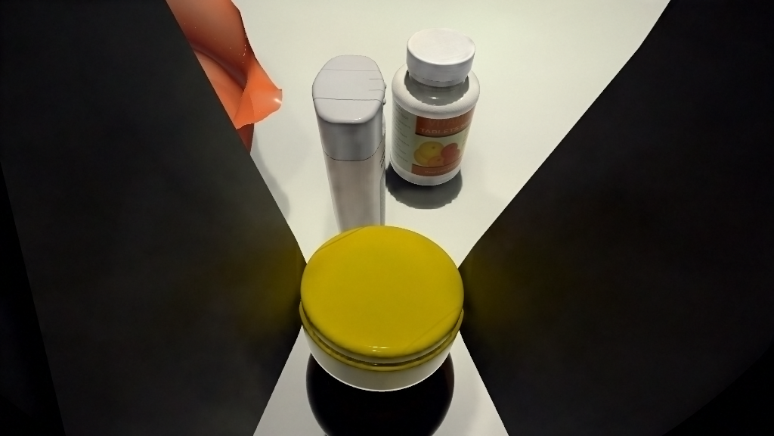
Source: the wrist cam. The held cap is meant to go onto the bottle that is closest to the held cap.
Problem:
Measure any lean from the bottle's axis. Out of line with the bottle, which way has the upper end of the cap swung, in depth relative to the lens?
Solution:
Away from the lens

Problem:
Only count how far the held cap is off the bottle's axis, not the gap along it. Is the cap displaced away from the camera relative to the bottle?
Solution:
Yes

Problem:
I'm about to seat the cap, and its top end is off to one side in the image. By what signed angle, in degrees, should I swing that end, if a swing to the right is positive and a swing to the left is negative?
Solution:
-3°

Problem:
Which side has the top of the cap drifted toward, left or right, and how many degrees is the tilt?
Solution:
Right, 3°
